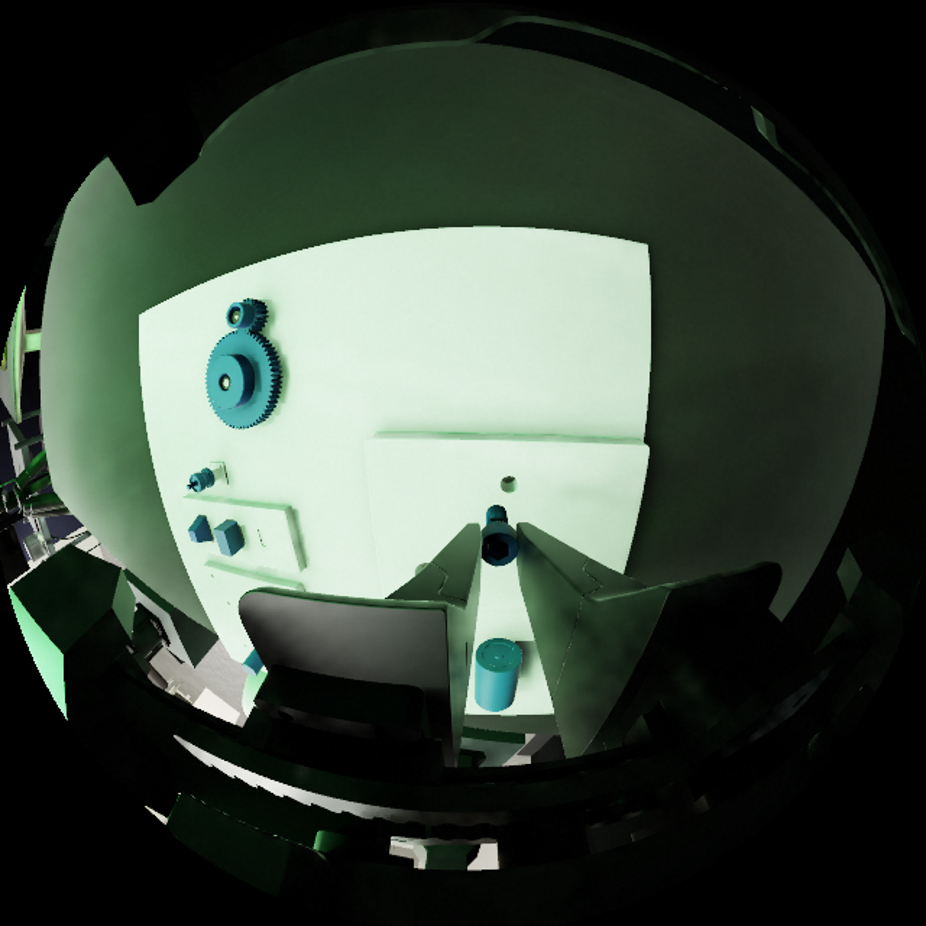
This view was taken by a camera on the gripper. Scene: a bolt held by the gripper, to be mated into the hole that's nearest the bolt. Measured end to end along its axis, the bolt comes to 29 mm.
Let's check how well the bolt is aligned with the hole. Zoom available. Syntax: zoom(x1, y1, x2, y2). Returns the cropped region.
zoom(410, 400, 560, 550)
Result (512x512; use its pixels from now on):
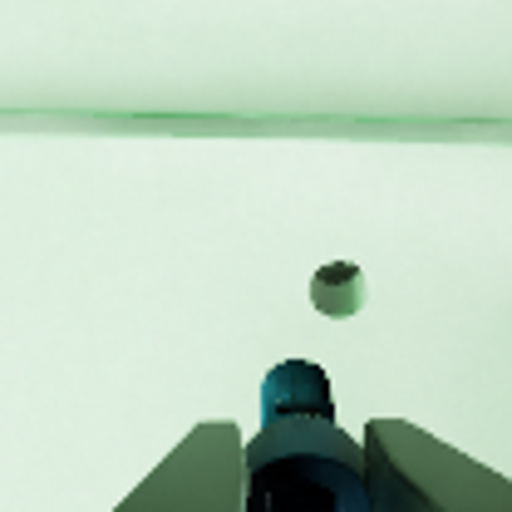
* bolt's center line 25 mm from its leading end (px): (300, 499)
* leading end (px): (295, 388)
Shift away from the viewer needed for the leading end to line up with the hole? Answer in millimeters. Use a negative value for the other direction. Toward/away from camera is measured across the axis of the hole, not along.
3.2
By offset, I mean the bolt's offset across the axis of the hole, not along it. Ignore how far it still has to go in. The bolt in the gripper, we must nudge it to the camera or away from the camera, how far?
Away from the camera, 3.2 mm.
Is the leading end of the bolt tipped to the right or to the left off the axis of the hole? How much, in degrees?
left, 1 degree
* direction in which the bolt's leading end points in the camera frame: [0.07, -0.28, 0.96]
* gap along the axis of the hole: 38.2 mm
